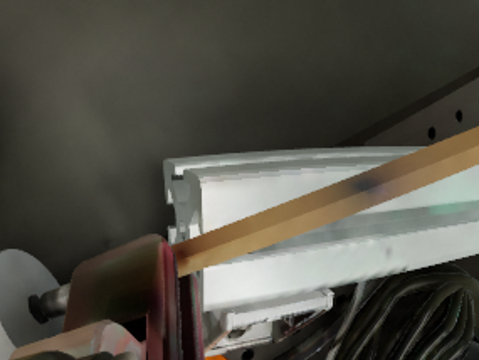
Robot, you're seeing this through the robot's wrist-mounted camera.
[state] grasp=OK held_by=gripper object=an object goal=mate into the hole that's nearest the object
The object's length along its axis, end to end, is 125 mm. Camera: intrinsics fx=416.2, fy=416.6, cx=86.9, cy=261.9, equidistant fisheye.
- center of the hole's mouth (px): (38, 309)
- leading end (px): (47, 306)
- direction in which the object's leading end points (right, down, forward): [-0.81, 0.32, 0.48]
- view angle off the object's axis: 53.8 degrees
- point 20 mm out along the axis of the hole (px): (109, 273)
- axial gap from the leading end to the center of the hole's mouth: 1.5 mm
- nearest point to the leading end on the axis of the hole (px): (43, 306)
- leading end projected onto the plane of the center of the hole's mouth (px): (42, 308)
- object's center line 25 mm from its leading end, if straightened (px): (137, 260)

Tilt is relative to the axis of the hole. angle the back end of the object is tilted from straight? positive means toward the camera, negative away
+6.9°

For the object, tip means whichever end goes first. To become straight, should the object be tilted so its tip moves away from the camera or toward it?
It should be tilted so its tip moves toward the camera.

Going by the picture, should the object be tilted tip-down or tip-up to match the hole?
tip-down

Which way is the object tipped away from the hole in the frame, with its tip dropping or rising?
rising

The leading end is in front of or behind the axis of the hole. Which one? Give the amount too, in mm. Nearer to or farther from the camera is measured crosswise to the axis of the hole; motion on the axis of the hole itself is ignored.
1.9 mm behind
